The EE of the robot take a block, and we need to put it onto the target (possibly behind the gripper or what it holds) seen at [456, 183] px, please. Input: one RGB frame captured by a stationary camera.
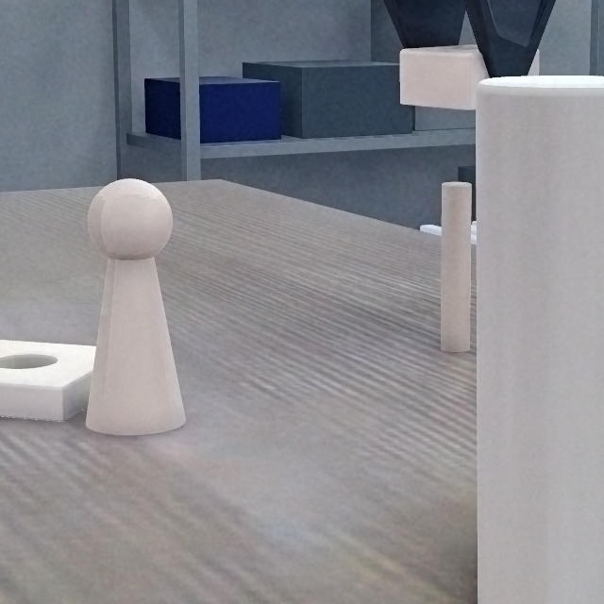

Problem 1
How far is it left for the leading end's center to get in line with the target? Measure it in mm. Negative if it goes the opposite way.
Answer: 3.4
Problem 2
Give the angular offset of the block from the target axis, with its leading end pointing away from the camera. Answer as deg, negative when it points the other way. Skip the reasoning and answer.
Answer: 1
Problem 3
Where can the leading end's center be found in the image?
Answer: (469, 103)
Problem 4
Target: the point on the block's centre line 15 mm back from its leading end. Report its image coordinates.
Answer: (469, 51)
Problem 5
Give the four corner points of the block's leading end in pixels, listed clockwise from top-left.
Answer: (397, 104), (470, 97), (542, 103), (468, 110)
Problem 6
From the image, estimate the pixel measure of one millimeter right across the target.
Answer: 3.4
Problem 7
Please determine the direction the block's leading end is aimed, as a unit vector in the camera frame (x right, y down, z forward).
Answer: [0.02, 0.98, 0.22]
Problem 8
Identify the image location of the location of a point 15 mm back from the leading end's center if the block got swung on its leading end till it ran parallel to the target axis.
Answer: (470, 51)
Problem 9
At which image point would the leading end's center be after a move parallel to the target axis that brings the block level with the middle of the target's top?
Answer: (468, 183)
